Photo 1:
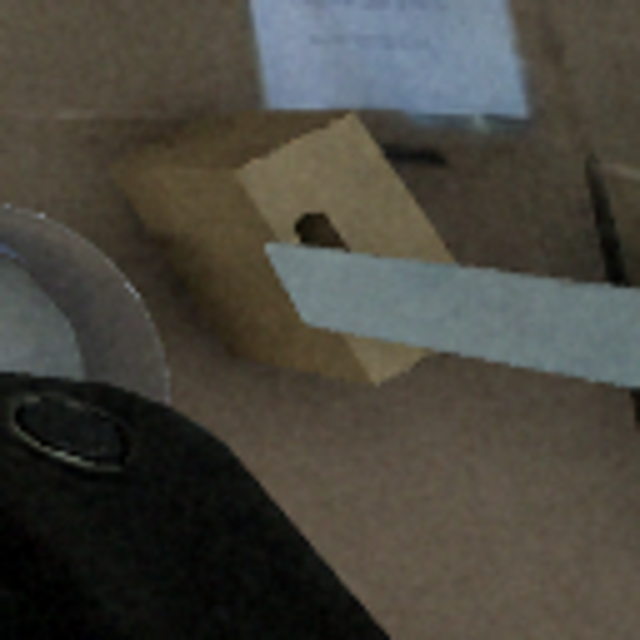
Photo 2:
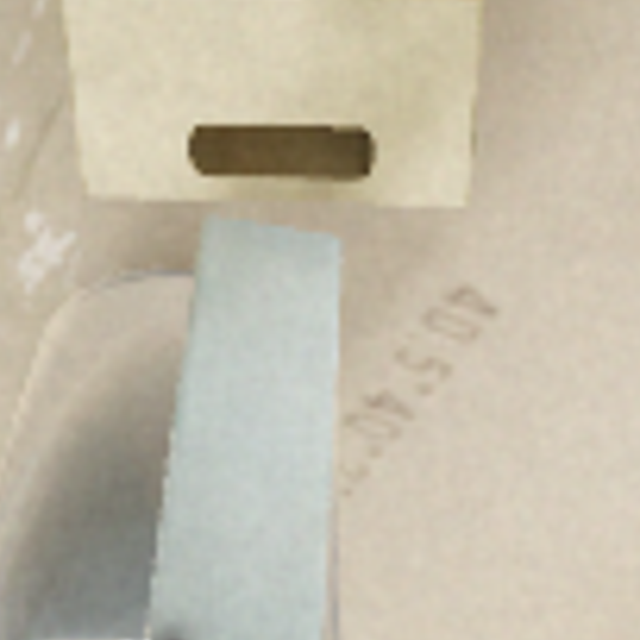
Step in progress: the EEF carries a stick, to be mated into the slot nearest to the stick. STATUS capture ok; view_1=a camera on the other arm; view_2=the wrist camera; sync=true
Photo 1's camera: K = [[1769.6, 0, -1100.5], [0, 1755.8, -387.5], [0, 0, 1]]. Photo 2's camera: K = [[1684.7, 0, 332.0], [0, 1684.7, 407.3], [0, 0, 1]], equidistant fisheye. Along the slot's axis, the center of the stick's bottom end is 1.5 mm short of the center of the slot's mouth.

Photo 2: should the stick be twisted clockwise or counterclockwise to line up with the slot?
counterclockwise
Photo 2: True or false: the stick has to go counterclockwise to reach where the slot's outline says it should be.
True.
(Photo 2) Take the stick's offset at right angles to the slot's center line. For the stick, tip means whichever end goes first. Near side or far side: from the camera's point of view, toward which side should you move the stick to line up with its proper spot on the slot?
Near side
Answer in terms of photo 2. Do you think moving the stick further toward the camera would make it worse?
No
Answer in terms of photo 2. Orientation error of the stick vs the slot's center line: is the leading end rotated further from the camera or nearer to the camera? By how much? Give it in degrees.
1° nearer
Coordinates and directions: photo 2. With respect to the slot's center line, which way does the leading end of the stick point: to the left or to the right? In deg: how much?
0°
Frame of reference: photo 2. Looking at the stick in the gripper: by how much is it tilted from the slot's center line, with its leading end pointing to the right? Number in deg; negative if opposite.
0
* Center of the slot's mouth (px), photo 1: (337, 264)
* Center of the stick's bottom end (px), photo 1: (290, 283)
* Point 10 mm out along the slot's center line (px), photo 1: (366, 268)
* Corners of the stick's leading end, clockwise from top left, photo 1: (262, 244), (277, 240), (319, 322), (304, 327)
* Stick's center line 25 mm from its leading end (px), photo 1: (360, 293)
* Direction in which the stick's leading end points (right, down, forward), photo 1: [0.10, 0.27, 0.96]
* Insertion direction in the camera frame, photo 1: [0.08, 0.27, 0.96]
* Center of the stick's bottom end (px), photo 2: (271, 233)
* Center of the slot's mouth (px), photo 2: (281, 151)
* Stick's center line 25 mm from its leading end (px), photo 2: (258, 357)
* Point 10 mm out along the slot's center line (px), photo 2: (276, 196)
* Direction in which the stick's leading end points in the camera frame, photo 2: [0.05, -0.74, 0.68]
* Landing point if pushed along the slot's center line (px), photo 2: (272, 226)
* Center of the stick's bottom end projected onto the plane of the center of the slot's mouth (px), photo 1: (286, 282)
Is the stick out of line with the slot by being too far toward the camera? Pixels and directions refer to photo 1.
Yes
